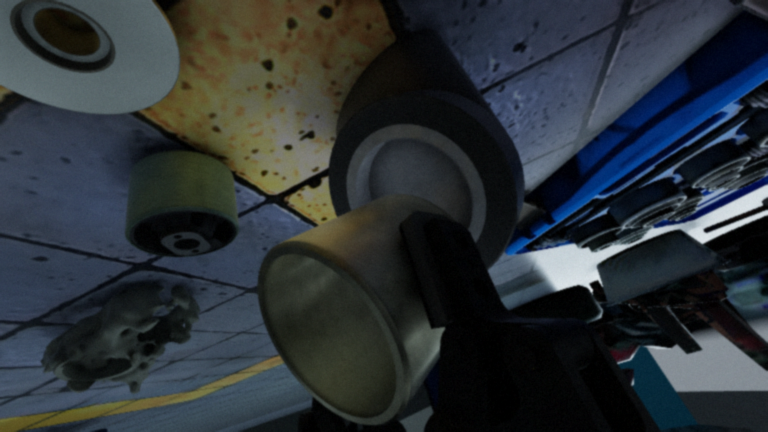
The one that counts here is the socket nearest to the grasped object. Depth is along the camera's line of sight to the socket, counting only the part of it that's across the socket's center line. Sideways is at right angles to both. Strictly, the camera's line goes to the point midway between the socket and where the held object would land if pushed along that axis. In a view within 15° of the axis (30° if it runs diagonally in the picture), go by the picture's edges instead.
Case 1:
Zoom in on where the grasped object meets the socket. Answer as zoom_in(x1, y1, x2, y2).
zoom_in(310, 0, 690, 380)
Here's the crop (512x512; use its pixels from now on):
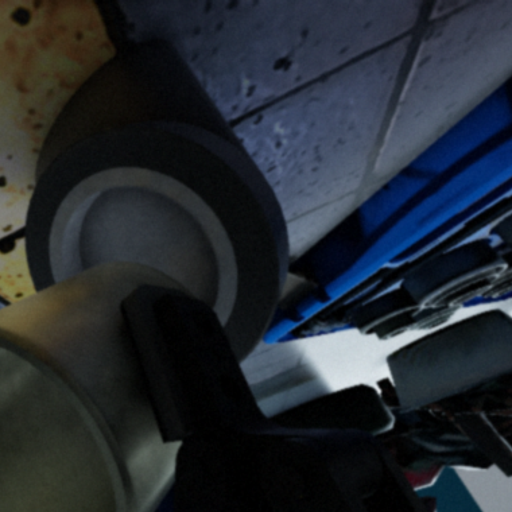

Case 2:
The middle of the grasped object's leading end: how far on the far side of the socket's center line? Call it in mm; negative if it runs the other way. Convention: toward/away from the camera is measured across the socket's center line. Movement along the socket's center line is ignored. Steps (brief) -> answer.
Leading end at (135, 353), socket at (133, 271)
Gap along the axis ≈ 28.7 mm
Pushed straight in, it lands at (164, 318)
Its miss has a component of 11.6 px away from the camera
Scale that way ≈ 2.03 px/mm
Offset = 11.6 / 2.03 = 5.7 mm
=> 5.7

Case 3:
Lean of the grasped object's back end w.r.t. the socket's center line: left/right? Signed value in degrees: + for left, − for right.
7

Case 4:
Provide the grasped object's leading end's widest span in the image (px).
197 px

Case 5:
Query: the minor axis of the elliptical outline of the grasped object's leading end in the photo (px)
148 px

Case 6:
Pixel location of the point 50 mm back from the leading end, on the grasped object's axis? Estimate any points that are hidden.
(42, 431)

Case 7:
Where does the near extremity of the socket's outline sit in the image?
(187, 210)

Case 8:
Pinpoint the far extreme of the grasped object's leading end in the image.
(87, 396)

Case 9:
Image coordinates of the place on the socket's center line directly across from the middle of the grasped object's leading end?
(99, 300)
